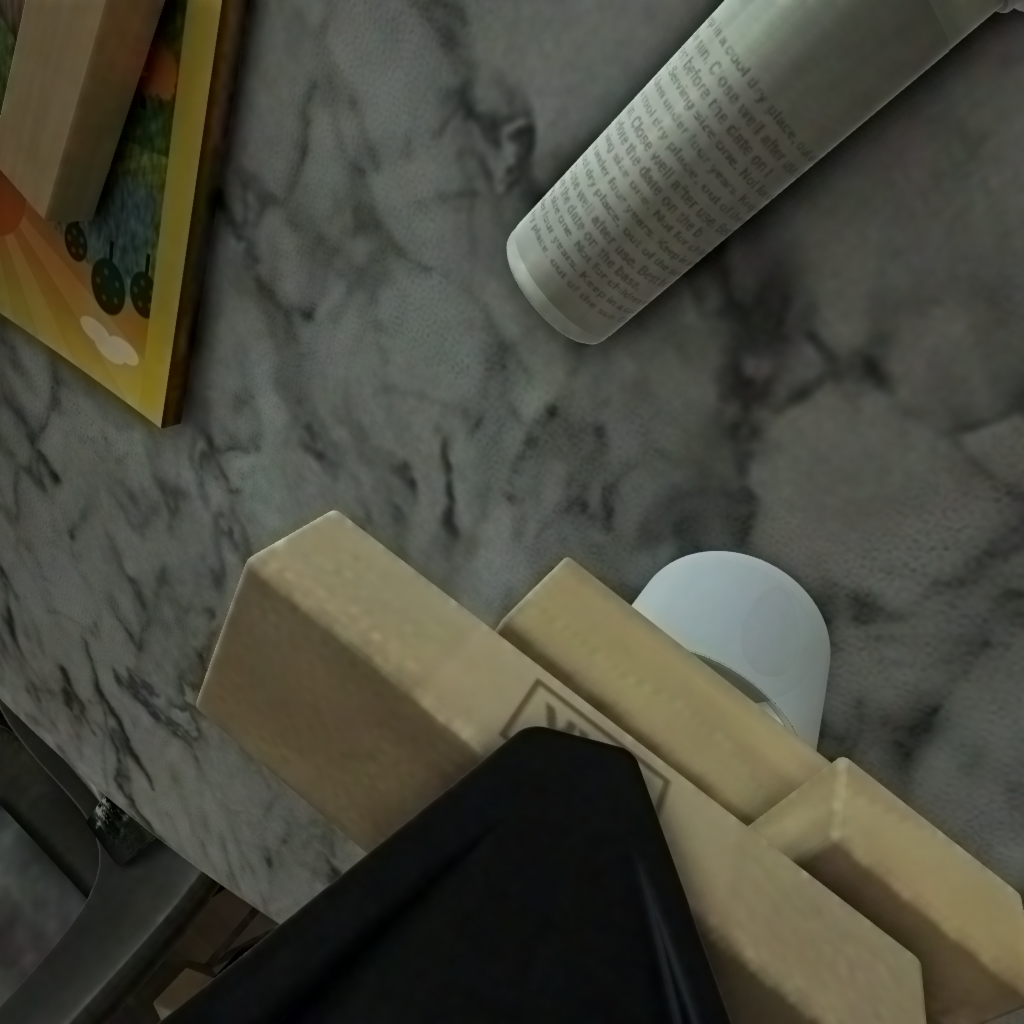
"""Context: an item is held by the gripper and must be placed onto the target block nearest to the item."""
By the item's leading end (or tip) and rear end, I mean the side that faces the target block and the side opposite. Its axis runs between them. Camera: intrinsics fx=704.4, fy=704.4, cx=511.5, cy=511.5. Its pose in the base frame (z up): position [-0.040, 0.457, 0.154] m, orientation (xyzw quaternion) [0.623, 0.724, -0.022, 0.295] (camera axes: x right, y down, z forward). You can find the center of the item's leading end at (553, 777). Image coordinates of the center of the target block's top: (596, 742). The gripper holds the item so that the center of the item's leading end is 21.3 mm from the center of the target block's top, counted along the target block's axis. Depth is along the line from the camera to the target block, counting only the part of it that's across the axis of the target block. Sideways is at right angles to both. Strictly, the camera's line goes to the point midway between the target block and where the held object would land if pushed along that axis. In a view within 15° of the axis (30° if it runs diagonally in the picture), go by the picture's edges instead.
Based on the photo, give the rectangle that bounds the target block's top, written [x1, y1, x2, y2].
[462, 615, 752, 869]
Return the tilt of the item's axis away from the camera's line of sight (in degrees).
47°
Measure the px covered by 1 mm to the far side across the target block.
5.1
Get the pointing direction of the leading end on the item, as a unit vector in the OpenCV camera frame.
[0.41, -0.35, 0.84]
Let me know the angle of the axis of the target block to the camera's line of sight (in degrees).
43°
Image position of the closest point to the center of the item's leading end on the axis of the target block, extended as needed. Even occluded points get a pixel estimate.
(534, 848)
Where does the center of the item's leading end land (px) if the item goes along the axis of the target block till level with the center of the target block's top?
(615, 678)
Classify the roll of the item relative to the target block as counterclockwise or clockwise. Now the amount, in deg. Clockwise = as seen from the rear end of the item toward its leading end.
0°
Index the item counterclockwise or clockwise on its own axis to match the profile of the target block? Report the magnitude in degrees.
0°
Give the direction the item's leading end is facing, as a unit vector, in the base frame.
[-0.01, -0.05, -1.00]
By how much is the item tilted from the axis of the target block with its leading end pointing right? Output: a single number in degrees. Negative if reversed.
-3
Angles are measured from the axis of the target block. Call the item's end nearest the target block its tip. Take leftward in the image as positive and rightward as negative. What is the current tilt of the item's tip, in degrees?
3°
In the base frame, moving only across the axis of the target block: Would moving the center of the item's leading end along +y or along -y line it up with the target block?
-y
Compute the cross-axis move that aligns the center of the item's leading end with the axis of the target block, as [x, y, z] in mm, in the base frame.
[12.0, -1.6, 0.0]
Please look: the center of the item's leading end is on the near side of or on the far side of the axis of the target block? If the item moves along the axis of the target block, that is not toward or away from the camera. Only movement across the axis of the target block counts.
Near side
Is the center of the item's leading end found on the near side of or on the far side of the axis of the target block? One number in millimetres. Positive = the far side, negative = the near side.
-11.9
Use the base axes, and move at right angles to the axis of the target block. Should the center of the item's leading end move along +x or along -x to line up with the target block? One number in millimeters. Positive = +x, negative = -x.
12.0
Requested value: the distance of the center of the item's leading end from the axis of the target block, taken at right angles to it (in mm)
12.1 mm
